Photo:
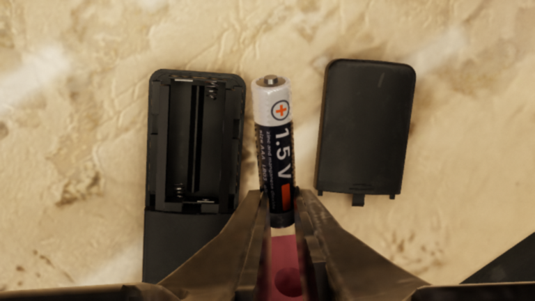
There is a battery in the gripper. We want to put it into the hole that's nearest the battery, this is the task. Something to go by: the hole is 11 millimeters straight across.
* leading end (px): (279, 218)
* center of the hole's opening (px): (291, 281)
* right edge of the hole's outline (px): (307, 286)
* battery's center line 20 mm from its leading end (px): (276, 159)
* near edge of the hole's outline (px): (287, 296)
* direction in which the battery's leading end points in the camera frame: [0.06, 0.87, 0.48]
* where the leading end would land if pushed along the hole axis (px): (268, 265)

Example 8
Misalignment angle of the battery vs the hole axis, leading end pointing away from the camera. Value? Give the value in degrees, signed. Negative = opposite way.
-11

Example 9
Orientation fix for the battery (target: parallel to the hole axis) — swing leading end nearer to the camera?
no

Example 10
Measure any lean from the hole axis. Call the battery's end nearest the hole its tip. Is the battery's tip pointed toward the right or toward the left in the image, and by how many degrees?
Toward the right, 14°

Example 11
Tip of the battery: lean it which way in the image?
Left

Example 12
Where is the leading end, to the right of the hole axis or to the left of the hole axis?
left

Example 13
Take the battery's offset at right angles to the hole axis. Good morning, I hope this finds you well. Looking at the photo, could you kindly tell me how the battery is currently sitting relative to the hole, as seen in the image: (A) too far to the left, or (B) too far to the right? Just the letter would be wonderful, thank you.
A

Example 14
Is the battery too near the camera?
No

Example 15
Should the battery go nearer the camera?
Yes
